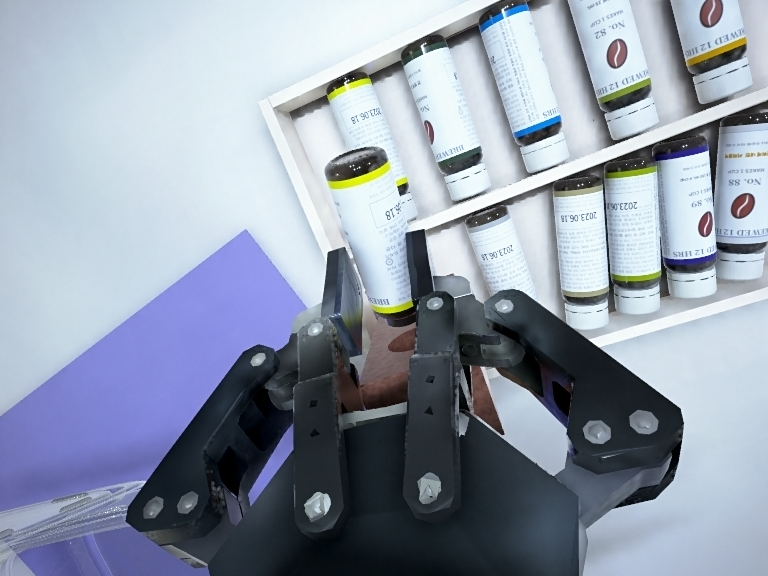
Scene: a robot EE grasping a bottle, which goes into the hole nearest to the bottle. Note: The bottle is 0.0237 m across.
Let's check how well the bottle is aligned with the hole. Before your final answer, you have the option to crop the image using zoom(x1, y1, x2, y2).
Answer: zoom(200, 90, 490, 380)
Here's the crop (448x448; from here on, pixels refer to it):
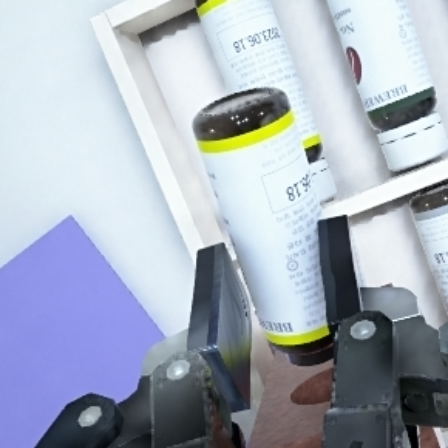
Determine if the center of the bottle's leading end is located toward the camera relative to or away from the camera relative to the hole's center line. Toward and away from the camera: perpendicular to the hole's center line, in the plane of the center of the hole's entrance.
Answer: away
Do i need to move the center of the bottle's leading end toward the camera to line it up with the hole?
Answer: yes
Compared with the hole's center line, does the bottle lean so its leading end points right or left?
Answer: left
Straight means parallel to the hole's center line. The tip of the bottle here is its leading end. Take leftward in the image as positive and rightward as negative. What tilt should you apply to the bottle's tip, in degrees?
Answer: -3°
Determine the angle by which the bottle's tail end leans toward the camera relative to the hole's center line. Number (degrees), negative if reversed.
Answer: 16
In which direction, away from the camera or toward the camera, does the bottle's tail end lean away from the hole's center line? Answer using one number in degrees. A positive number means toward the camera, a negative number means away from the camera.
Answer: 16
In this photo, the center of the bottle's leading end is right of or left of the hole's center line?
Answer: left
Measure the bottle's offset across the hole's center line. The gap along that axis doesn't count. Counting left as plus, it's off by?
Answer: 2 mm
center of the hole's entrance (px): (336, 381)
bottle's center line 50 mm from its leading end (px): (260, 178)
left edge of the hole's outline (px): (290, 398)
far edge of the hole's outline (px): (331, 367)
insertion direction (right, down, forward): [0.35, 0.91, 0.20]
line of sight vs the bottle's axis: 59°
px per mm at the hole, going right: 3.8
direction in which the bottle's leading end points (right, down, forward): [0.28, 0.84, 0.46]
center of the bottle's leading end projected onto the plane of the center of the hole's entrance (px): (326, 377)
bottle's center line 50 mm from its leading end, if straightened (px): (248, 172)
